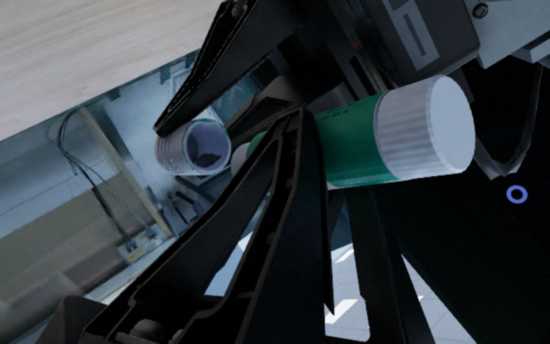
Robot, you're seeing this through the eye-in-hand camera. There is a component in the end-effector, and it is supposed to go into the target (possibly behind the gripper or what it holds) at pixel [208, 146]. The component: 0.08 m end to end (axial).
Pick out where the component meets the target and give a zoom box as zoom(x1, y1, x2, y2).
zoom(90, 40, 360, 310)
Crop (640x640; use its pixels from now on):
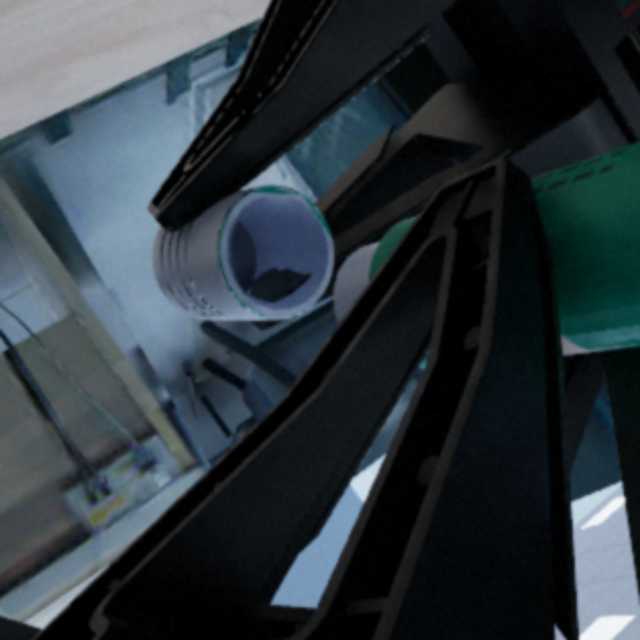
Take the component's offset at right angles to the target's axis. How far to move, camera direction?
3.5 mm toward the camera.
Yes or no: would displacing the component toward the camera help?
Yes
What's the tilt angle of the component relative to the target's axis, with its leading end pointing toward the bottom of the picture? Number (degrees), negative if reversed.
7
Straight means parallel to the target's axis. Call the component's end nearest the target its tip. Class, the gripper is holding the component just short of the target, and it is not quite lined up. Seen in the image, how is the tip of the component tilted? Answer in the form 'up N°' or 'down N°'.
down 7°
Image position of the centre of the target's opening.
(279, 252)
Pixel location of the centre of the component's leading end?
(383, 303)
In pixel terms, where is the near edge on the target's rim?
(227, 254)
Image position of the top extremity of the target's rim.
(275, 193)
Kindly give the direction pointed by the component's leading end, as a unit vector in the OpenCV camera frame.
[-0.64, 0.13, 0.76]
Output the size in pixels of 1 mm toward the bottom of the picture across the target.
5.5
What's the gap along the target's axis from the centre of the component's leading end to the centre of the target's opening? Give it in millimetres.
25.7 mm
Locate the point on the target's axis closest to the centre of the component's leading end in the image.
(362, 243)
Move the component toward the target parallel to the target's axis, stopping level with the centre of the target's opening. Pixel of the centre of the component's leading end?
(300, 305)
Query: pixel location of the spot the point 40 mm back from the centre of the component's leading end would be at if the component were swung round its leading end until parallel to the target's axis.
(567, 300)
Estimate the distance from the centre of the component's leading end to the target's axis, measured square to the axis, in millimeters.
10.6 mm
